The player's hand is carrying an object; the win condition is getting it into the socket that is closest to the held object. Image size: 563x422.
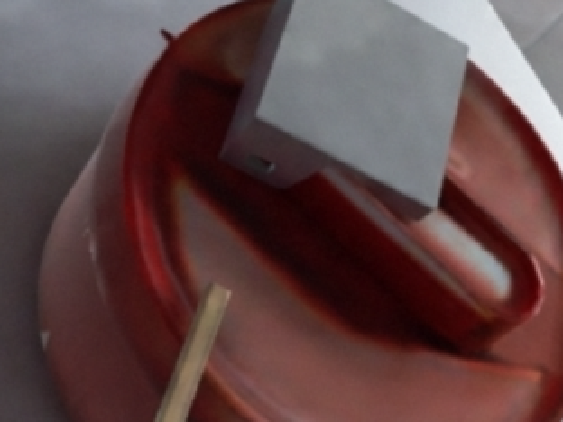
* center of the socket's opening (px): [259, 164]
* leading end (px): [218, 290]
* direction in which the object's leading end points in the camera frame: [0.24, -0.74, 0.63]
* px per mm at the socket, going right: 4.8
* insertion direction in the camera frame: [0.23, -0.80, 0.55]
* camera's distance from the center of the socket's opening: 23.4 cm
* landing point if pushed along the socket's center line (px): [260, 159]
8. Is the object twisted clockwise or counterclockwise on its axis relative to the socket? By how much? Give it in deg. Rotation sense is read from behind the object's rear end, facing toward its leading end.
Hard to tell from this view: probably between 20.0° clockwise and 13.0° counterclockwise. A closer look or another angle would help.
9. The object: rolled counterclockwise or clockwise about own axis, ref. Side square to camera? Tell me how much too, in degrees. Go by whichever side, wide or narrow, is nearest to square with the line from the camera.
Can't tell exactly from this view: somewhere between 41.0° clockwise and 8.0° clockwise. A closer look or another angle would help.
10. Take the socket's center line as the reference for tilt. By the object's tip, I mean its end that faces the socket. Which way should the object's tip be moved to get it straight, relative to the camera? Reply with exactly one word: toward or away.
toward
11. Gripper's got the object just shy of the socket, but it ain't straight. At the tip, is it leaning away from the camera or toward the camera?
Away
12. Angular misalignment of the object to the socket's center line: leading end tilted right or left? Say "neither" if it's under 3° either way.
neither
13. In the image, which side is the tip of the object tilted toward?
Right
